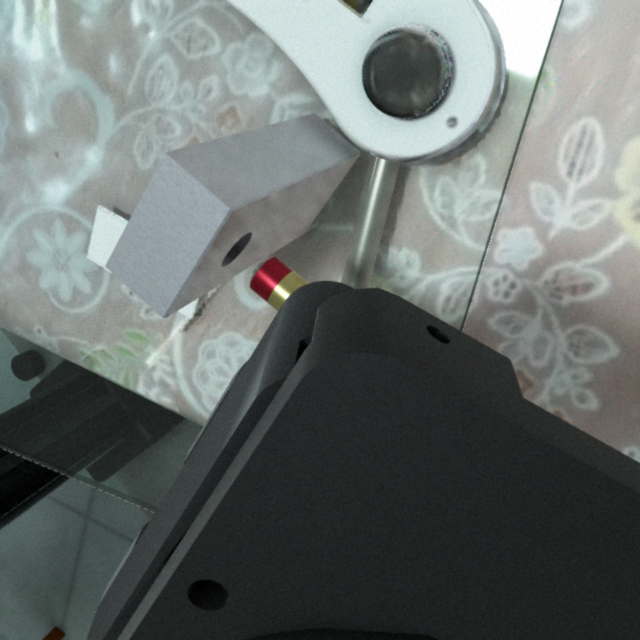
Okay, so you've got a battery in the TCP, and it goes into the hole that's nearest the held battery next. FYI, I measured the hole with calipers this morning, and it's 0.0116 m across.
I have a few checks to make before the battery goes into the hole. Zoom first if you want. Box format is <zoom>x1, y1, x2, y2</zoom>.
<zoom>180, 200, 310, 330</zoom>
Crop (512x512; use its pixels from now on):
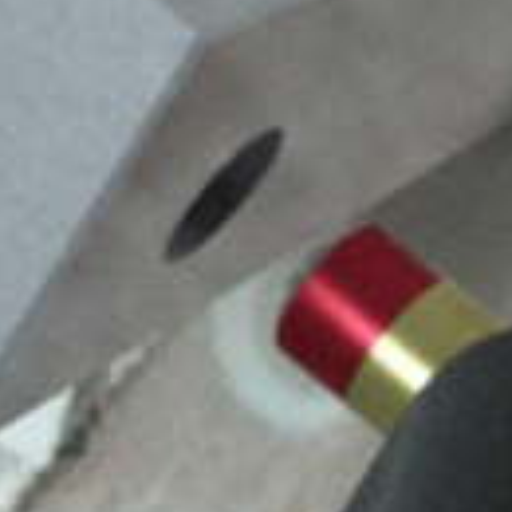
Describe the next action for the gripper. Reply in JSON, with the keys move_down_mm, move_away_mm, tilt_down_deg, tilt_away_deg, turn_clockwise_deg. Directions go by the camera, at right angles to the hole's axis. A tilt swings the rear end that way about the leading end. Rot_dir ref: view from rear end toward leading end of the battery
{"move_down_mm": 0.0, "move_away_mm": 5.2, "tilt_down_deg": 1, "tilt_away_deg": 4, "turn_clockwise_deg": 0}
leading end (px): x=306, y=267
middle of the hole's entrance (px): x=223, y=195
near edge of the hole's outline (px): x=208, y=182
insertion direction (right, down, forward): [-0.75, -0.65, 0.07]
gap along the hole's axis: 0.8 cm
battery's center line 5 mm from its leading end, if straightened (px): x=365, y=318
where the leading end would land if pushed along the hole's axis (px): x=210, y=183
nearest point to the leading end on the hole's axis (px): x=317, y=277
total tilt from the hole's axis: 4°
